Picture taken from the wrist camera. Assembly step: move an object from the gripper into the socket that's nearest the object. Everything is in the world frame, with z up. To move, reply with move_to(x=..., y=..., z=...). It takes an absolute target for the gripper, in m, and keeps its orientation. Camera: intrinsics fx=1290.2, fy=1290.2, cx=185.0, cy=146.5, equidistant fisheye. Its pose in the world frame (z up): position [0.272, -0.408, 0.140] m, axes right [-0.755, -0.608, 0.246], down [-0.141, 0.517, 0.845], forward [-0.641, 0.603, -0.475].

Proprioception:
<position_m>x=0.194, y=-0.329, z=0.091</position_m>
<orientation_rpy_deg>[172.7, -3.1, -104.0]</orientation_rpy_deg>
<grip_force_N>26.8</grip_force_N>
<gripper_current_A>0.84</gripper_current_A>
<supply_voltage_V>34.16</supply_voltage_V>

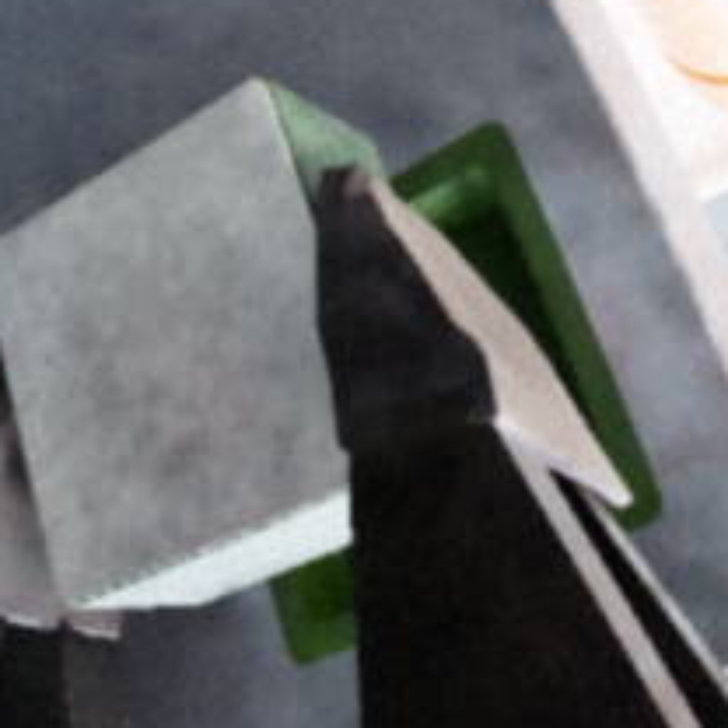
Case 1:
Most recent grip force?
26.8 N
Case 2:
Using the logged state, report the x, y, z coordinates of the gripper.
x=0.194, y=-0.329, z=0.091
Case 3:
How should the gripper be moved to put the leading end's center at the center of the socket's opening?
move_to(x=0.180, y=-0.332, z=0.095)
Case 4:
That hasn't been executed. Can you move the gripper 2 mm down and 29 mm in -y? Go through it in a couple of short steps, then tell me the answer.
Now at x=0.194, y=-0.329, z=0.091
Move by x=0.000, y=-0.029, z=-0.002
x: 0.194 + 0.000 = 0.194
y: -0.329 - 0.029 = -0.358
z: 0.091 - 0.002 = 0.089
So: move_to(x=0.194, y=-0.358, z=0.089)
